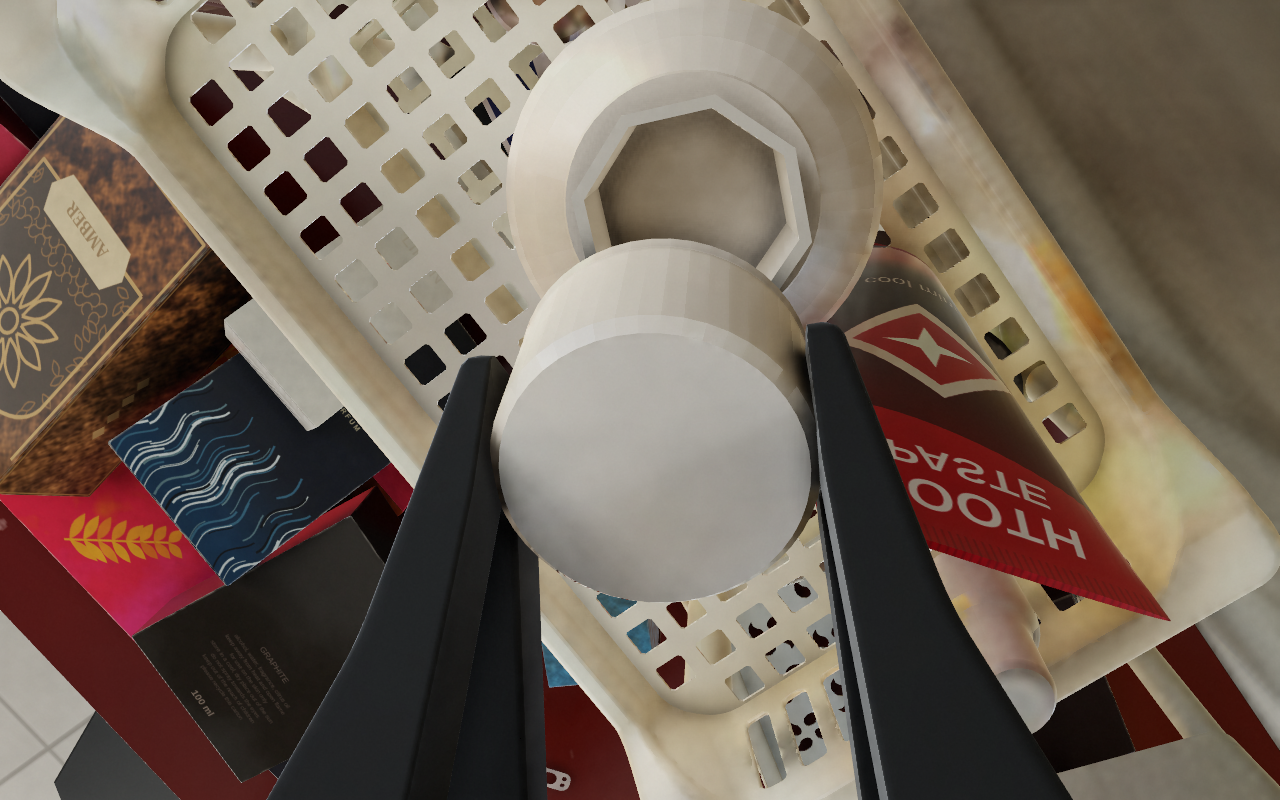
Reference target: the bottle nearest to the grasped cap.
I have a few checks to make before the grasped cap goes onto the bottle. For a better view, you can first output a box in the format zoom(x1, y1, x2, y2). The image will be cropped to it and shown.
zoom(190, 0, 940, 750)
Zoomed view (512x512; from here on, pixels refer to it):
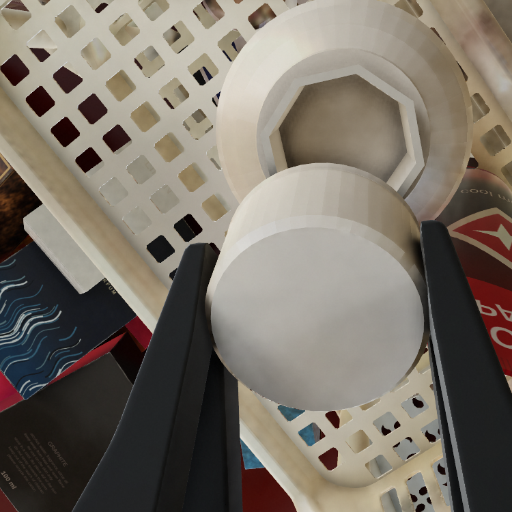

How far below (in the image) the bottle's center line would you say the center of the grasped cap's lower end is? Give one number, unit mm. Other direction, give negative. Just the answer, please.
18

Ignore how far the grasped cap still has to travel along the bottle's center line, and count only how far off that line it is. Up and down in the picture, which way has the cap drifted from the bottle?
Down

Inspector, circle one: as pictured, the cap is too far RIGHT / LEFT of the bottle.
Left

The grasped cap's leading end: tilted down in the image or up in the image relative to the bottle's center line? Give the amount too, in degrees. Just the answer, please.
up, 11 degrees

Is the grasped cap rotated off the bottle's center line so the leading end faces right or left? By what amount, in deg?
right, 1 degree
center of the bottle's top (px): x=342, y=150
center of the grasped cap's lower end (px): x=324, y=258
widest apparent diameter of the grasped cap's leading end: 200 px
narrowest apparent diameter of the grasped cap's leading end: 179 px
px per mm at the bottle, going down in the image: 5.9
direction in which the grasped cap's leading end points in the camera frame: [0.07, -0.45, 0.89]

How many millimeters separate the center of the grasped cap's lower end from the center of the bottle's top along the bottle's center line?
Can't tell exactly from nearly end-on: about 0 to 13 mm. A look from the side would help.
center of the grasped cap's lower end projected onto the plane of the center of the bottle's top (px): x=324, y=251
